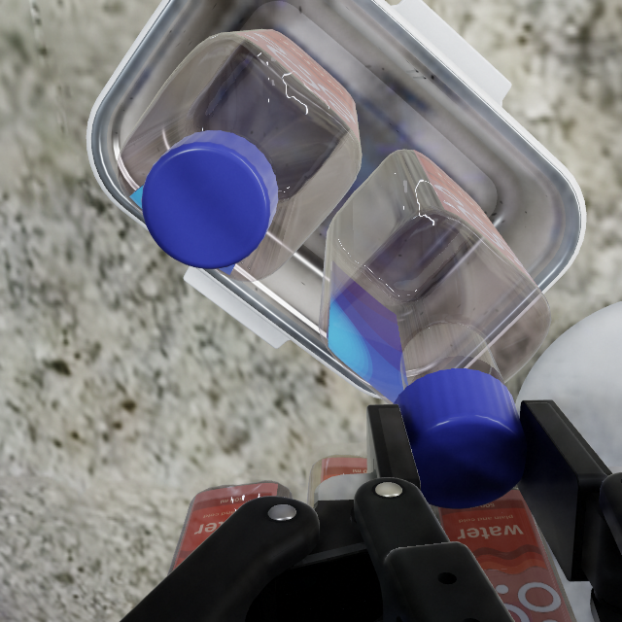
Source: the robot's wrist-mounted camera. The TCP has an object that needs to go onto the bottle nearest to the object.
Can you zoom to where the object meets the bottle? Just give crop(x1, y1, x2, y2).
crop(270, 250, 510, 490)
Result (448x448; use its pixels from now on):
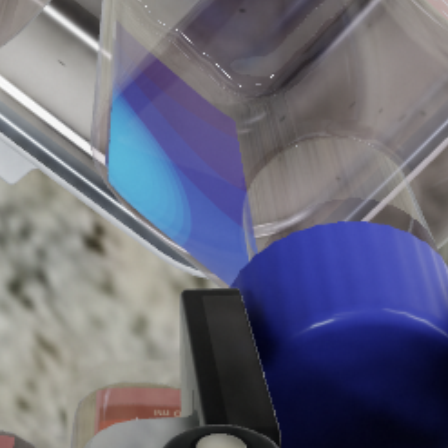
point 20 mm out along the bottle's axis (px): (370, 362)
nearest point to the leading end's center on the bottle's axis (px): (354, 307)
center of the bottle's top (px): (347, 283)

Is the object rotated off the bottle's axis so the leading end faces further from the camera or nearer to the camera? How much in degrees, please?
nearer, 12°

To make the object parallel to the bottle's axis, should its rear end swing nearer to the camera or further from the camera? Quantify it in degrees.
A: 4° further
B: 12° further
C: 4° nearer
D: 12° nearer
D
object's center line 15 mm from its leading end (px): (359, 395)
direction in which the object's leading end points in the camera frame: [0.00, -0.55, 0.84]
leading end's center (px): (339, 313)
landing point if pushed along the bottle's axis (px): (332, 289)
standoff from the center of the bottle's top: 7 mm
